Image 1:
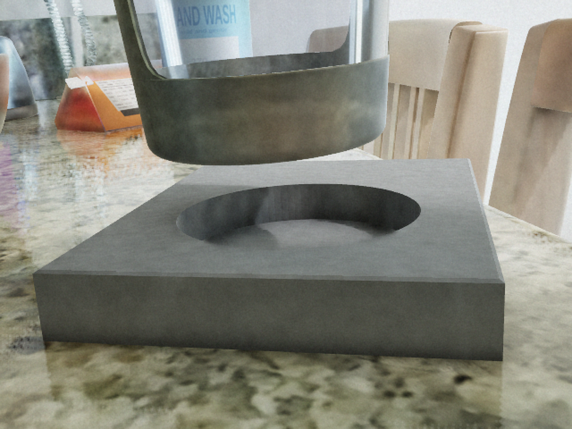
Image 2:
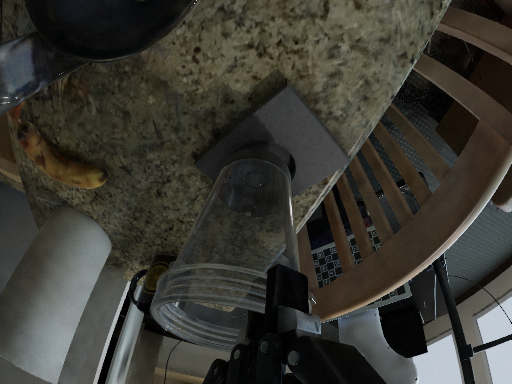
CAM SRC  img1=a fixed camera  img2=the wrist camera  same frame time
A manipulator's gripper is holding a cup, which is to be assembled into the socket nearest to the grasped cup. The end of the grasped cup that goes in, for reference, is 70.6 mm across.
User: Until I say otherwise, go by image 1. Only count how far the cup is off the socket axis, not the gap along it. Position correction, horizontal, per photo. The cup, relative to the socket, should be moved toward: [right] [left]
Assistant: Right
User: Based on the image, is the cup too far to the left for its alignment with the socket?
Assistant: Yes
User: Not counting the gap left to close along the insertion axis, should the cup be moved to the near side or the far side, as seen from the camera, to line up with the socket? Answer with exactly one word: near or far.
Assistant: near
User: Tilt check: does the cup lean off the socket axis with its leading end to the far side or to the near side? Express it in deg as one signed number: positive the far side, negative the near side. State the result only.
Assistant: 1
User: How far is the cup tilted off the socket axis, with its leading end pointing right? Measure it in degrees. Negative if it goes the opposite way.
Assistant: 1
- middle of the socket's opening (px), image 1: (297, 210)
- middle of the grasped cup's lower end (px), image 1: (267, 141)
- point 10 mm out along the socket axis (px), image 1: (296, 177)
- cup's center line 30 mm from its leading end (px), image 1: (258, 35)
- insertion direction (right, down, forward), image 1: [0.06, 0.96, 0.26]
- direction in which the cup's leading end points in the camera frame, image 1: [0.08, 0.95, 0.29]
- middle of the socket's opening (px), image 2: (262, 169)
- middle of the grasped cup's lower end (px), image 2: (256, 176)
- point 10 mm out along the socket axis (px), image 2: (261, 174)
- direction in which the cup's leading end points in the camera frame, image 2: [0.11, -0.65, 0.75]
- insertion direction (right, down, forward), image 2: [0.08, -0.65, 0.76]
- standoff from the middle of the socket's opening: 21.0 mm
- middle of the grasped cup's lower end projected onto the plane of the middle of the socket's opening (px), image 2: (257, 164)
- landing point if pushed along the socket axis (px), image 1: (271, 210)
